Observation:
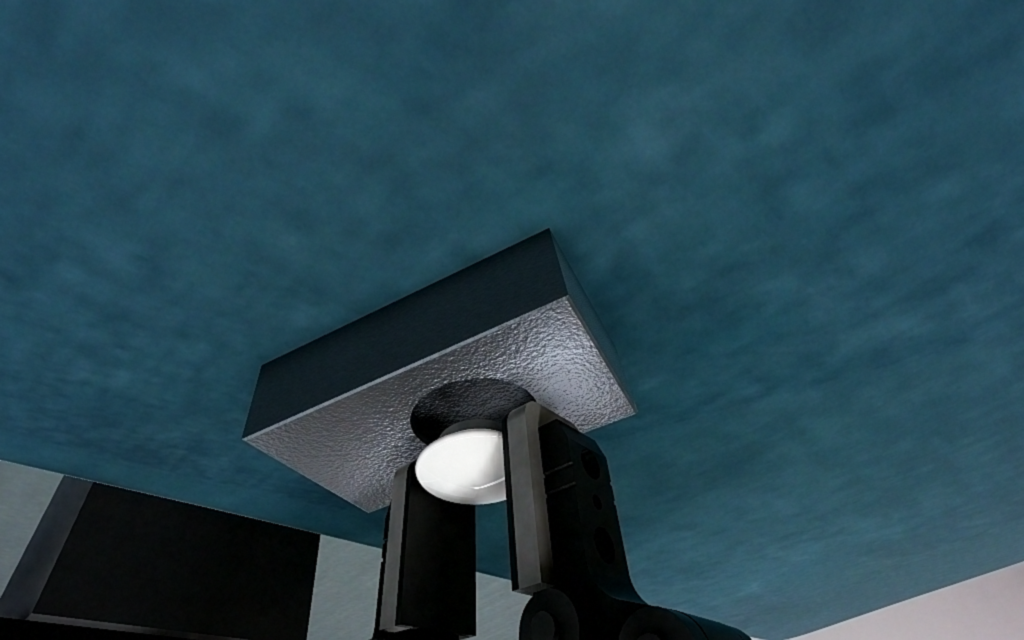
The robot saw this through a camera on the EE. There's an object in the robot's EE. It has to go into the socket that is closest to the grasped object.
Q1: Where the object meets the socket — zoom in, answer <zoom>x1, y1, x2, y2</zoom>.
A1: <zoom>340, 260, 580, 500</zoom>
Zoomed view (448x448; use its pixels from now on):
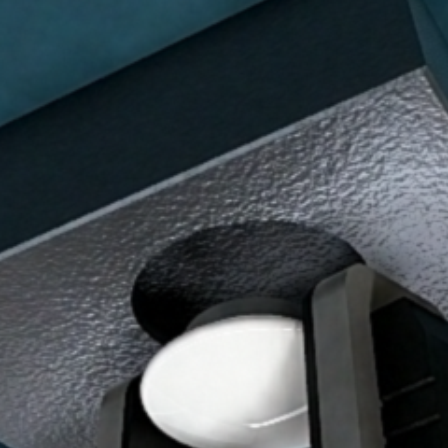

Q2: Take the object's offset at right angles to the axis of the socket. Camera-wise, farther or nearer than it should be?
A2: Nearer

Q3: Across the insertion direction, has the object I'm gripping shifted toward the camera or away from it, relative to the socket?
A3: It has shifted toward the camera.

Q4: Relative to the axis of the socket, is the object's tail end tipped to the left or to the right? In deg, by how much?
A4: left, 3°

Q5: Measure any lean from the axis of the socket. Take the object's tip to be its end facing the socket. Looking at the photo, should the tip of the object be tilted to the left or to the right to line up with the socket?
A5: To the left.

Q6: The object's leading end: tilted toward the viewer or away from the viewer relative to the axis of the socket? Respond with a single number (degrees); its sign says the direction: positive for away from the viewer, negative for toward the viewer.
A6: 3

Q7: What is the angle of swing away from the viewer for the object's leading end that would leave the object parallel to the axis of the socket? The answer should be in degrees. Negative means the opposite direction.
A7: -3

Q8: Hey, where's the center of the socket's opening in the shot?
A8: [252, 297]

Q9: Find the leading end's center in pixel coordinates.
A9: [256, 343]

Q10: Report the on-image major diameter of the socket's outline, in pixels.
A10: 241 px

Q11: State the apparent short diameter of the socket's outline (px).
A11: 140 px

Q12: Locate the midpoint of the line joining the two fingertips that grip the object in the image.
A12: [274, 396]

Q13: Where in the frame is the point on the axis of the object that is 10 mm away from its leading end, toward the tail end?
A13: [257, 411]

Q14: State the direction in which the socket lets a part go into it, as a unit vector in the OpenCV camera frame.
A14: [-0.12, -0.70, 0.71]

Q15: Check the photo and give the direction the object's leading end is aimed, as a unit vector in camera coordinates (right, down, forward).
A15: [-0.06, -0.66, 0.75]

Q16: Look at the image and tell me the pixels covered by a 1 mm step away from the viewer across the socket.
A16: 4.2

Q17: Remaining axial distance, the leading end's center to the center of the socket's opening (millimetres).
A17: 9.1 mm

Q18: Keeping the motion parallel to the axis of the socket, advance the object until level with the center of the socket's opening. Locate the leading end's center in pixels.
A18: [251, 285]

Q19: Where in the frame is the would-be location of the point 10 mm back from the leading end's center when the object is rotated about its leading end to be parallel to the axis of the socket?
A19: [262, 413]
